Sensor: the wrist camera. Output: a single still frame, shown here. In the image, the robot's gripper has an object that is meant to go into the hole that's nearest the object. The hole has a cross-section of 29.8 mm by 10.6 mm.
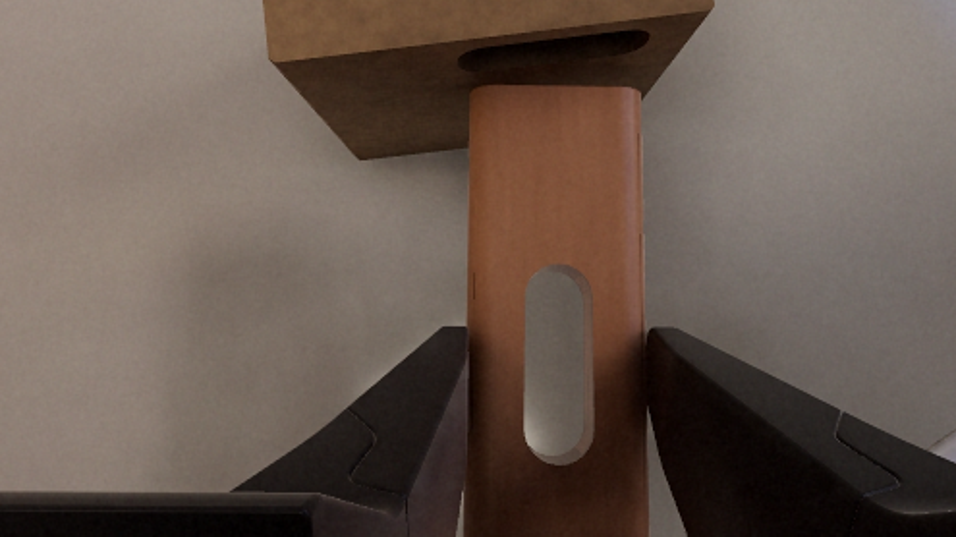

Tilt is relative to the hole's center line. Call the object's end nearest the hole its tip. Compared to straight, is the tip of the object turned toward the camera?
No
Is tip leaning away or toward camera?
away
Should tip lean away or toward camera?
toward
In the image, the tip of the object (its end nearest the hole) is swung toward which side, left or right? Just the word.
right
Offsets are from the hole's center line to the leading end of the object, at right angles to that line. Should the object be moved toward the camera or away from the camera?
toward the camera
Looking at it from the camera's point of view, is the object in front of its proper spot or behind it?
behind
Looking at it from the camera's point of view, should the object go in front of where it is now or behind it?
front
